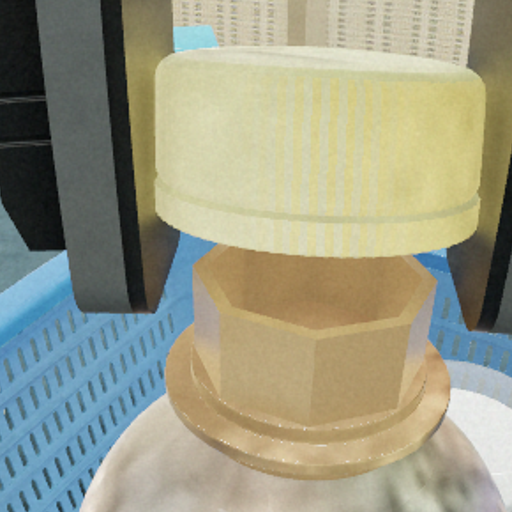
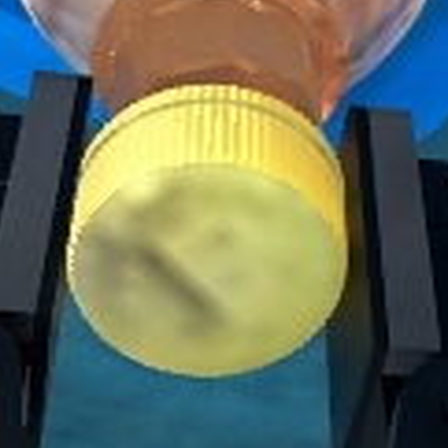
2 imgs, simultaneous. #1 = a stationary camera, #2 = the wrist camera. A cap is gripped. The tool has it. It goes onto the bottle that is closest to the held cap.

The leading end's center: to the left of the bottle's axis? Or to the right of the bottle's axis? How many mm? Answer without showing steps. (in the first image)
0 mm

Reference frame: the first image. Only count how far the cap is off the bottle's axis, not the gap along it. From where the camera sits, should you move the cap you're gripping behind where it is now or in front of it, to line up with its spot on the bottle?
Behind

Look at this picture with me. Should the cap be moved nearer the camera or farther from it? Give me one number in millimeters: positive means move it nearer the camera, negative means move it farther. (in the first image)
-2 mm

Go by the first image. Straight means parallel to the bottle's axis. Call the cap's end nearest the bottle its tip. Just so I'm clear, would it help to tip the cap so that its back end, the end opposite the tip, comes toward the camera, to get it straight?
Yes
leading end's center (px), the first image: (316, 206)
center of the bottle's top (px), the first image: (314, 271)
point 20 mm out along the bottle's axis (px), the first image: (328, 80)
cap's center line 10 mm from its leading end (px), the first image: (321, 102)
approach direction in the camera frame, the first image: [-0.03, 0.76, 0.65]
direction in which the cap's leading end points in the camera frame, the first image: [-0.02, 0.85, 0.52]
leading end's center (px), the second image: (210, 197)
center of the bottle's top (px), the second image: (216, 136)
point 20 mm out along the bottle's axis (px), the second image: (214, 264)
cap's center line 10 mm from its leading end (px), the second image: (209, 252)
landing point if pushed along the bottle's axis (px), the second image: (211, 148)
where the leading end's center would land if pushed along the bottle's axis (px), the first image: (311, 280)

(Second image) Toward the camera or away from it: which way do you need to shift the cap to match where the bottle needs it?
Toward

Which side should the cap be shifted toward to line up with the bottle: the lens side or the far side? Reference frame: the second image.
the lens side
